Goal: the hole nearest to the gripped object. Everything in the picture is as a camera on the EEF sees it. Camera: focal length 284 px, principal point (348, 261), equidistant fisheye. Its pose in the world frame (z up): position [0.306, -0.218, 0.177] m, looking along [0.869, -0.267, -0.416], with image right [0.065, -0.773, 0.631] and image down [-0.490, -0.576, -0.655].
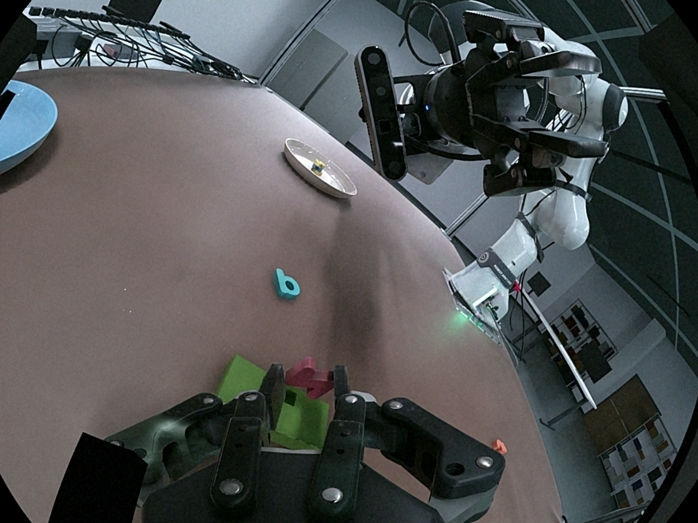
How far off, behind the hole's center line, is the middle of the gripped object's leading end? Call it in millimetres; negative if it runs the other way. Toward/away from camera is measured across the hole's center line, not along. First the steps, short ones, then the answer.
Leading end at (298, 387), hole at (278, 391)
Gap along the axis ≈ 24.8 mm
Pushed straight in, it lands at (279, 401)
Its miss has a component of 5.4 px toward the viewer
Scale that way ≈ 1.17 px/mm
Offset = 5.4 / 1.17 = 4.6 mm
=> -4.6
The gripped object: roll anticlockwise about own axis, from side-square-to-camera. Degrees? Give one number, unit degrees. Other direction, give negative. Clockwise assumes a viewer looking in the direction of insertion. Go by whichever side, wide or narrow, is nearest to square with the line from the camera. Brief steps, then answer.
Across its leading end, its midline runs from (283, 378) to (313, 395)
Square to the camera, that would run from (287, 372) to (310, 402)
So it's rolled about 36° anticlockwise
=> 36
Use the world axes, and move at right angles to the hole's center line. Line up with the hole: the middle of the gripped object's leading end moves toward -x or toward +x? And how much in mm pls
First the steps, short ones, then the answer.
Move toward the bottom of the picture ≈ -5.3 mm, along [-0.52, -0.86, 0.00]
Move away from the viewer ≈ 4.6 mm, along [0.86, -0.52, 0.00]
x: -5.3 × -0.52 + 4.6 × 0.86 = 6.7 mm
=> 6.7 mm +x
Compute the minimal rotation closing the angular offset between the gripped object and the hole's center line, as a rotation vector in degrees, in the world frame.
[-6, -8, 0]
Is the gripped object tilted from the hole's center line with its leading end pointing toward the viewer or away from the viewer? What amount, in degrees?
10° toward
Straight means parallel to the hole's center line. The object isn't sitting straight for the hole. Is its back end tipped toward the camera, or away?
Away
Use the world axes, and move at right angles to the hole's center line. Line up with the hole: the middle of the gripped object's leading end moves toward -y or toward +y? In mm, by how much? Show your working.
Move toward the bottom of the picture ≈ -5.3 mm, along [-0.52, -0.86, 0.00]
Move away from the viewer ≈ 4.6 mm, along [0.86, -0.52, 0.00]
y: -5.3 × -0.86 + 4.6 × -0.52 = 2.2 mm
=> 2.2 mm +y
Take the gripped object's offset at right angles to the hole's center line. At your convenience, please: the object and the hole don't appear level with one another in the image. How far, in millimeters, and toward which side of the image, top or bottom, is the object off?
Toward the bottom, 5.3 mm
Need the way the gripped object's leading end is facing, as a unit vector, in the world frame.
[-0.13, 0.10, -0.99]
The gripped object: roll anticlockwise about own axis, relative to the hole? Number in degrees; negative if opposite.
3
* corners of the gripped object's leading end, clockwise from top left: (284, 373), (313, 390), (312, 400), (283, 384)
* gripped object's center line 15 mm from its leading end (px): (315, 376)
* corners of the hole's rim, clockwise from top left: (263, 376), (296, 393), (293, 406), (259, 389)
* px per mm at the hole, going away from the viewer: 1.1
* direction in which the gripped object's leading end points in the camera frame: [-0.71, 0.65, 0.27]
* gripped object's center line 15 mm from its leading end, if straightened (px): (312, 377)
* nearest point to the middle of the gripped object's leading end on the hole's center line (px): (297, 377)
